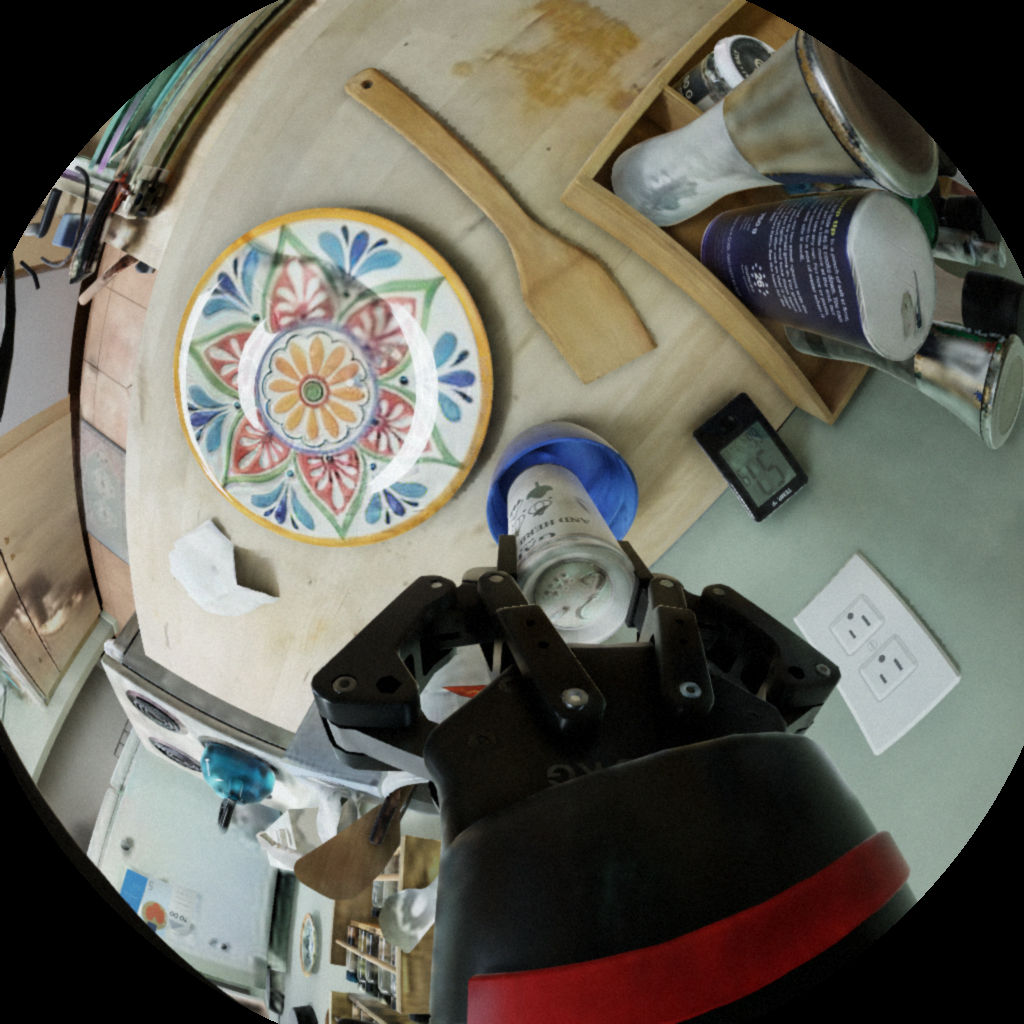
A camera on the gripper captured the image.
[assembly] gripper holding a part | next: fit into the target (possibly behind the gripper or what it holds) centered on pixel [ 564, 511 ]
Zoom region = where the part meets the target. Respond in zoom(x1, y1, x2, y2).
zoom(330, 360, 750, 780)
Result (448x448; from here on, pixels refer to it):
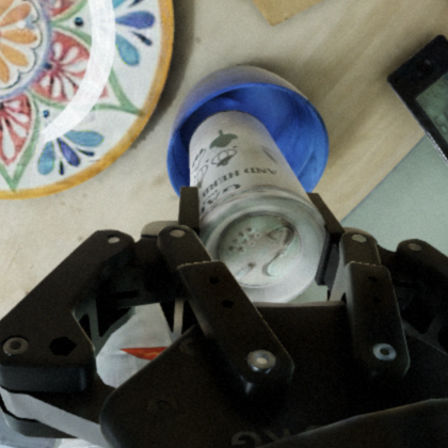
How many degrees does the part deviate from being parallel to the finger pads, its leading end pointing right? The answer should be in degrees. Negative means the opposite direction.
+1
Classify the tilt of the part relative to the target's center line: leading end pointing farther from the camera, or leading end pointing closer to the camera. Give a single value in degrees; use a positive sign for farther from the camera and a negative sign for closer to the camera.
+11
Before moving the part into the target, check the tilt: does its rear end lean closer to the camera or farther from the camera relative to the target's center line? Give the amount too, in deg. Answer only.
closer, 11°
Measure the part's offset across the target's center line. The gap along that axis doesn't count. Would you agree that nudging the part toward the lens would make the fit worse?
Yes
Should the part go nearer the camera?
No
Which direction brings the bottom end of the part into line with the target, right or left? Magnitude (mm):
right, 9.5 mm
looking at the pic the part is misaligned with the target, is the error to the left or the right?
to the left
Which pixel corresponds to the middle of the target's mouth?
(250, 161)
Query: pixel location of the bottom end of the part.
(231, 150)
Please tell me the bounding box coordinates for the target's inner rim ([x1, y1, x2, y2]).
[170, 86, 325, 222]
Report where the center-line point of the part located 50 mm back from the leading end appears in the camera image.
(240, 186)
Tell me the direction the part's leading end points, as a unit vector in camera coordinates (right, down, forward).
[-0.01, -0.37, 0.93]
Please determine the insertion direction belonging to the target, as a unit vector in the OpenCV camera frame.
[-0.06, -0.53, 0.84]
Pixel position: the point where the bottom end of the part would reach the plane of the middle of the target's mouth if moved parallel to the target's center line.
(227, 137)
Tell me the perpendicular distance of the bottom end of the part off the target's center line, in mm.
23.8 mm
